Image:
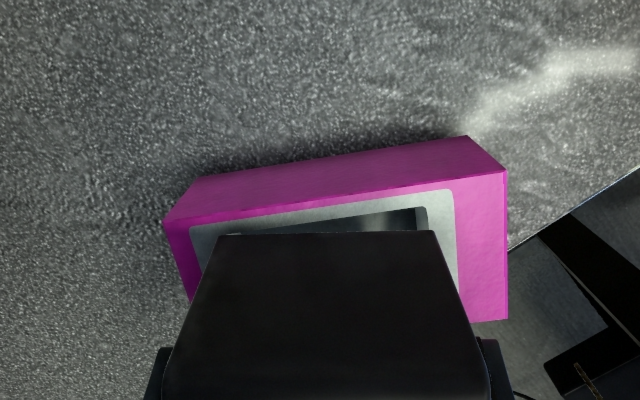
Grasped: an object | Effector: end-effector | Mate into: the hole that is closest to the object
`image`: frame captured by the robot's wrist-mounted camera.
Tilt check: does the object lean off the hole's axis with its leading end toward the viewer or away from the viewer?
toward

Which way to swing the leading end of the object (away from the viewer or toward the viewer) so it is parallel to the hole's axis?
away

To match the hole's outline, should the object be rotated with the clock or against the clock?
against

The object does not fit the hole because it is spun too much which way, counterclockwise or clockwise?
clockwise

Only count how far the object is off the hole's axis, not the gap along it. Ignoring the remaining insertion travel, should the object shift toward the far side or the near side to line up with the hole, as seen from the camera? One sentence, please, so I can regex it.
It should shift toward the near side.

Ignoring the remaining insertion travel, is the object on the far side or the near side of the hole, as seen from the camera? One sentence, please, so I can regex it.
It is on the far side.

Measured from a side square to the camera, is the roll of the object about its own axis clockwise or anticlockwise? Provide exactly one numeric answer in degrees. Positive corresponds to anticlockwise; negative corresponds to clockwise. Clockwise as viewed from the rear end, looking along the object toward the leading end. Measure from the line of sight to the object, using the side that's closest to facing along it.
2
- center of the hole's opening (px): x=328, y=272
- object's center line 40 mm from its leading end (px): x=326, y=376
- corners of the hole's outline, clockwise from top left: x=215, y=236, x=426, y=205, x=435, y=306, x=243, y=330
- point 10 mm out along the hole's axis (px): x=328, y=288
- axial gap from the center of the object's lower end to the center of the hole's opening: 3.6 mm
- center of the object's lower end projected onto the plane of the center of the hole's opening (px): x=327, y=274
